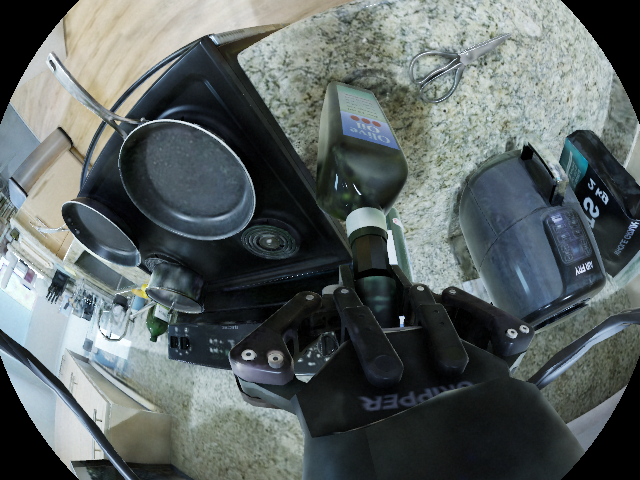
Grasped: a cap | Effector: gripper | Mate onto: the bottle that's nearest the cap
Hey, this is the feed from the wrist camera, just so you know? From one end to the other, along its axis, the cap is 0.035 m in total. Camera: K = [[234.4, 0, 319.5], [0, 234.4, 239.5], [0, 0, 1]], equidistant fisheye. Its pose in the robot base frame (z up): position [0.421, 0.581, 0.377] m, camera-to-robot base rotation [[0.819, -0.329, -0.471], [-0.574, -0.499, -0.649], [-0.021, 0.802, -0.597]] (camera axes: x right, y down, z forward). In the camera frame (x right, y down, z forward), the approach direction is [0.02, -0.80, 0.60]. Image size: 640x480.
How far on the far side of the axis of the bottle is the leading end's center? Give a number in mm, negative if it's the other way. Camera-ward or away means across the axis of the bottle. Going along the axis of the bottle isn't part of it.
0.3
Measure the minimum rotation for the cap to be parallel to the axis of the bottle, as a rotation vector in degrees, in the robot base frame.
[-4, 2, 0]
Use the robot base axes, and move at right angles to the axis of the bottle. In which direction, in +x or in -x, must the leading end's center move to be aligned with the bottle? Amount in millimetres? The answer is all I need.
0.6 mm +x
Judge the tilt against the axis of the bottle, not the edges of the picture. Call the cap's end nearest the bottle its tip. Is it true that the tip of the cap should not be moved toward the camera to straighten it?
Yes
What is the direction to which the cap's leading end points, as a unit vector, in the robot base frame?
[0.03, 0.06, -1.00]
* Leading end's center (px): x=372, y=285
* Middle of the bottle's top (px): x=372, y=277
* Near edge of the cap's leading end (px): x=371, y=276
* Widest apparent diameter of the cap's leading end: 46 px
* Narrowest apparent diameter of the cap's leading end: 17 px
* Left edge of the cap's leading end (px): x=349, y=287
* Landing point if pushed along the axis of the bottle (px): x=371, y=277
